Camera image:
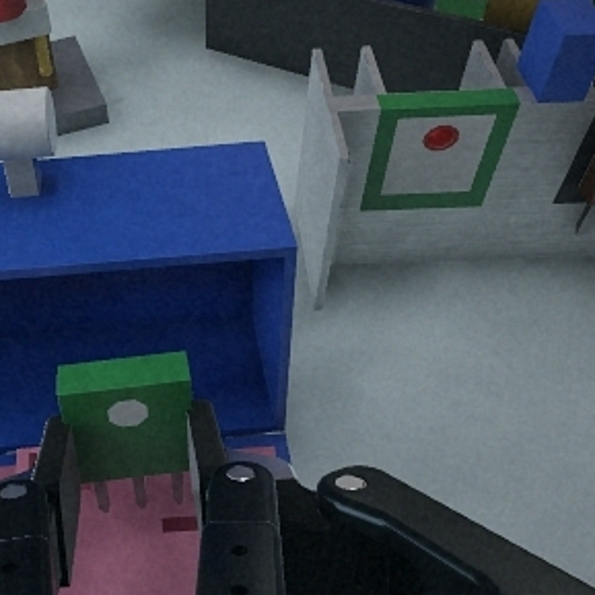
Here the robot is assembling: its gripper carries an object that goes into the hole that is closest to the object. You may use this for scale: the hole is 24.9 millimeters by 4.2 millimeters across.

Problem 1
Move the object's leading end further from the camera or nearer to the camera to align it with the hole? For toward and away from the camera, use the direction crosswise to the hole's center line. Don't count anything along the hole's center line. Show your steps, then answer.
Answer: Leading end at (142, 507), hole at (207, 522)
Gap along the axis ≈ 8.0 mm
Pushed straight in, it lands at (144, 518)
Its miss has a component of 8.5 px further from the camera
Scale that way ≈ 3.65 px/mm
Offset = 8.5 / 3.65 = 2.3 mm
=> Nearer
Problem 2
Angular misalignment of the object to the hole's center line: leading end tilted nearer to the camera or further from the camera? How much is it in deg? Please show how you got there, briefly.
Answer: Leading end at (142, 507)
50 mm back along its center line: (124, 384)
If it were straight, that would be at (127, 417)
The difference has a component of 35.5 px further from the camera
At about 3.98 px/mm, that's 35.5 / 3.98 = 8.9 mm
Its tail end leans asin(8.9 / 50) = 10° that way, so its leading end points nearer to the camera
=> Nearer, 10°
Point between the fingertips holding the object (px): (132, 443)
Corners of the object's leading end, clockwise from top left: (102, 508), (182, 499), (183, 505), (102, 515)
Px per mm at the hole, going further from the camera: 3.7
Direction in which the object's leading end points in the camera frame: [0.09, 0.80, 0.60]
